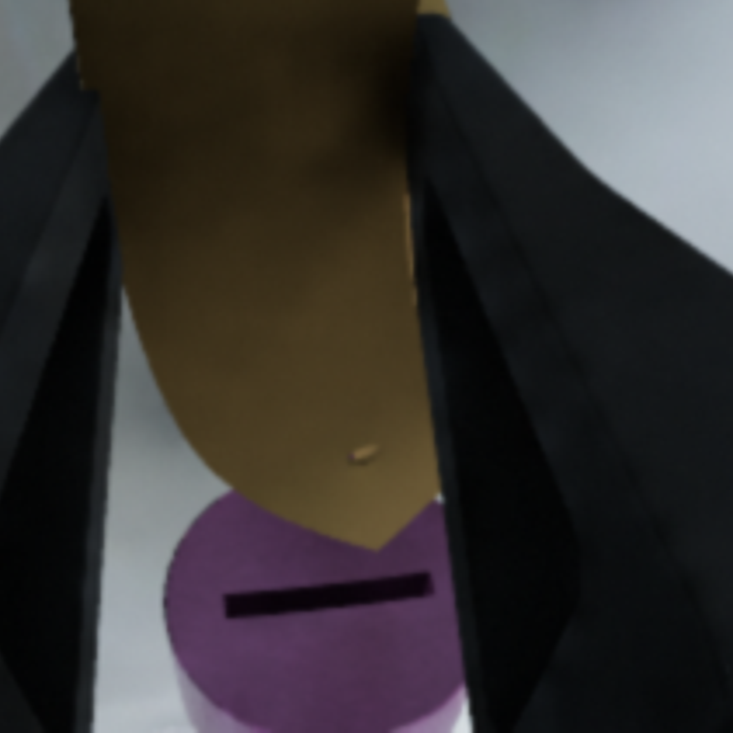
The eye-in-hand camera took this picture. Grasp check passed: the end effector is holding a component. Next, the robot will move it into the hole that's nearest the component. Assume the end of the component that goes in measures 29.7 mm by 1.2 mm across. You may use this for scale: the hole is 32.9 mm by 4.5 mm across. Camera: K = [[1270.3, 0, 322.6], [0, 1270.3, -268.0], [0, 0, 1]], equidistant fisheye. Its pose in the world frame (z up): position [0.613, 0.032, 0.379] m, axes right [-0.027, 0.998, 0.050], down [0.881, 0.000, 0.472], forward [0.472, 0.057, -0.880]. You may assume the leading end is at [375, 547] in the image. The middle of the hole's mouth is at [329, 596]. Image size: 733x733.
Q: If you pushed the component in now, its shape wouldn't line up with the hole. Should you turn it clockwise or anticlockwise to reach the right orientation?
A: Turn it clockwise.
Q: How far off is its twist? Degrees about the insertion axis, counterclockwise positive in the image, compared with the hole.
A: +11
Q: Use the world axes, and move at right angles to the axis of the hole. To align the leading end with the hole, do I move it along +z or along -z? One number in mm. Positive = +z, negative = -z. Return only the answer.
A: -2
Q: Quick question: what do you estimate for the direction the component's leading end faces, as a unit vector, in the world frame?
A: [1.00, 0.01, 0.02]
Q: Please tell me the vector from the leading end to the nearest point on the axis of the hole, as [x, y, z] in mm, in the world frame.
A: [0.0, -5.8, -1.6]
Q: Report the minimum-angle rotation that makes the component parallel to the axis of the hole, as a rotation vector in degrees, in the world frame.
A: [0, 1, -1]
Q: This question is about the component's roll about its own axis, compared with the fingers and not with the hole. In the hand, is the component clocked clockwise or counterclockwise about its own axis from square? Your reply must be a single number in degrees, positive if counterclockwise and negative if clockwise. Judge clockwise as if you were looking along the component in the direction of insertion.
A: +17
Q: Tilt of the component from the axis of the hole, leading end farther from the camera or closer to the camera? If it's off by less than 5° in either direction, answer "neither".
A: neither
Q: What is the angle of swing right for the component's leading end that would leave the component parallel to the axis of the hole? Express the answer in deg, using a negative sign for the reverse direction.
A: -1
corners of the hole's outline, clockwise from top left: [223, 594], [430, 571], [435, 595], [225, 618]
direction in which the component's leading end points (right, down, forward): [-0.01, 0.89, 0.46]
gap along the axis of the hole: 22 mm
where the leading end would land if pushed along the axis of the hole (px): [367, 603]
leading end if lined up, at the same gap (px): [334, 540]
